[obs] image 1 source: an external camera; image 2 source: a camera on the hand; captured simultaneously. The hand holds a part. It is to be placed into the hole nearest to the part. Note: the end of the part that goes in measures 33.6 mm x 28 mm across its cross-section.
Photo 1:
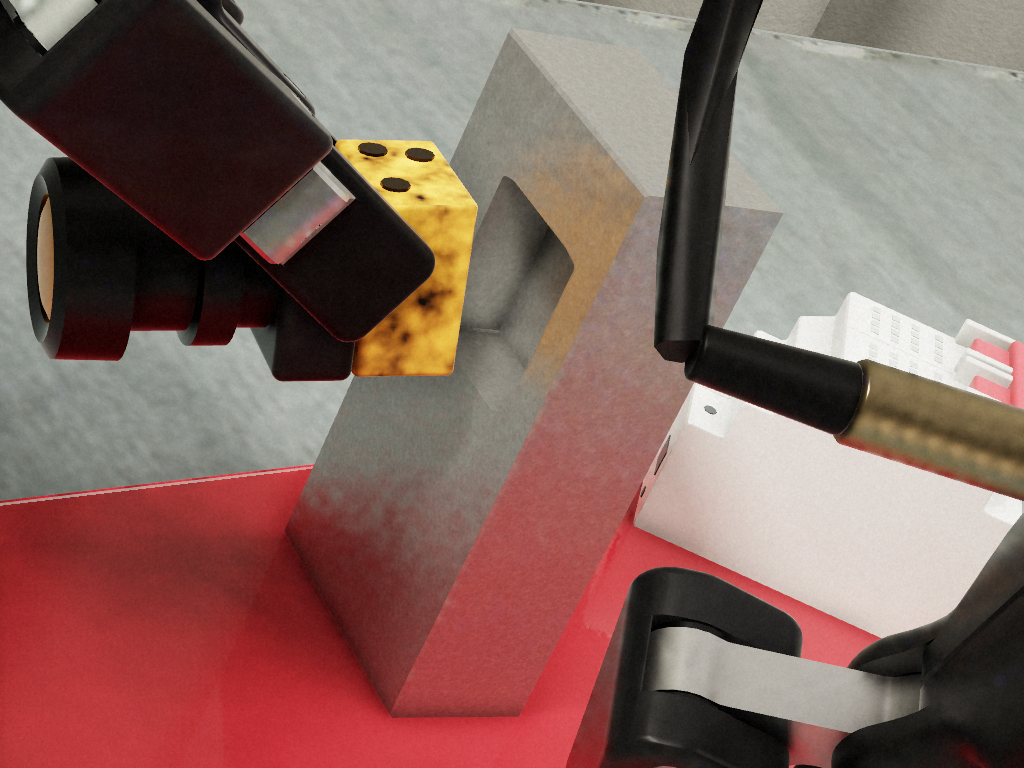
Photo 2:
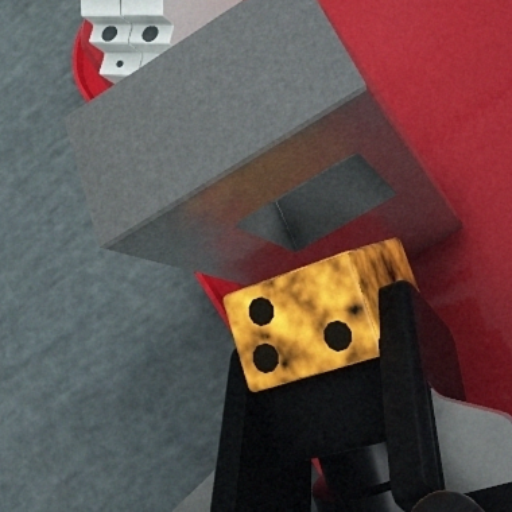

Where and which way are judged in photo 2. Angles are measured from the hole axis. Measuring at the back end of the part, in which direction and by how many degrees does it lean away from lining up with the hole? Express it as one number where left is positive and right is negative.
+6°

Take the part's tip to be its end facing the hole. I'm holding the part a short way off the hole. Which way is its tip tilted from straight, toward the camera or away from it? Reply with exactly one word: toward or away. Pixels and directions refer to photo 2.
toward

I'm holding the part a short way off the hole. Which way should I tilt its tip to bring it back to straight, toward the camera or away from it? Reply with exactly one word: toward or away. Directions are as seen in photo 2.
away

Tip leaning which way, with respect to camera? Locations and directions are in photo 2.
Toward the camera.

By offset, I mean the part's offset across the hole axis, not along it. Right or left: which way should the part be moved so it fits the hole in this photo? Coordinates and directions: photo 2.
right

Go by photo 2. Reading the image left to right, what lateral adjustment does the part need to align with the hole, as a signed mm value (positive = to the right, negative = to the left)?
+6.2 mm

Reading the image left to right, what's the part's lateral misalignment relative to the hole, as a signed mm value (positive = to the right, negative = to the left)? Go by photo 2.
-6.2 mm

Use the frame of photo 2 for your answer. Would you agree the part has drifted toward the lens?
Yes

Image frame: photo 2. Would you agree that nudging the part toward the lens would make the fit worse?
Yes
